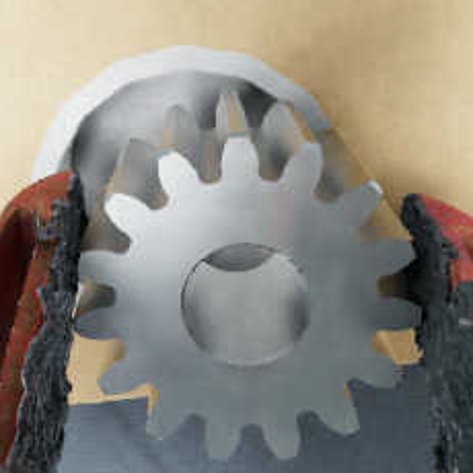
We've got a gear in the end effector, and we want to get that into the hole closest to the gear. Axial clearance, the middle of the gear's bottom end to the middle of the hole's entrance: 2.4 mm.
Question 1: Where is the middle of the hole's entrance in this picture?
(191, 207)
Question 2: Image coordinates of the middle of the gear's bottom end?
(235, 225)
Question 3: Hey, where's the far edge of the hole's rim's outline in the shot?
(200, 337)
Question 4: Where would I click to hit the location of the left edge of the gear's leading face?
(98, 232)
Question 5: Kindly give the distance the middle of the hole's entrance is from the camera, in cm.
11.6 cm
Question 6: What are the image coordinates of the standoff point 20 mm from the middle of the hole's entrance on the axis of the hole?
(190, 261)
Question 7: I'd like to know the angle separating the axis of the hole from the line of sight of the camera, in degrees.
20°
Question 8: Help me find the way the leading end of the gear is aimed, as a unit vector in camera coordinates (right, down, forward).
[0.05, -0.15, 0.99]
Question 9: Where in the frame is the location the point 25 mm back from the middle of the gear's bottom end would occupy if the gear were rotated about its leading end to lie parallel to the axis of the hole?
(246, 304)
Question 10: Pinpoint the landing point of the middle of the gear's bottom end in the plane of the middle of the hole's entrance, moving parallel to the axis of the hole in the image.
(234, 219)
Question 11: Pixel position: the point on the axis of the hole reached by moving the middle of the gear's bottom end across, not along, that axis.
(190, 212)
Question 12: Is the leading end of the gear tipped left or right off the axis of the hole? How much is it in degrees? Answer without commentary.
0°
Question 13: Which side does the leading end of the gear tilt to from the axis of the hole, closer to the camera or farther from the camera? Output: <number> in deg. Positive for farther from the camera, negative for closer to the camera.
0
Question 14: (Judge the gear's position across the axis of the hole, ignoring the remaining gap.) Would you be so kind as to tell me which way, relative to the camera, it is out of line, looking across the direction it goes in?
Away from the camera
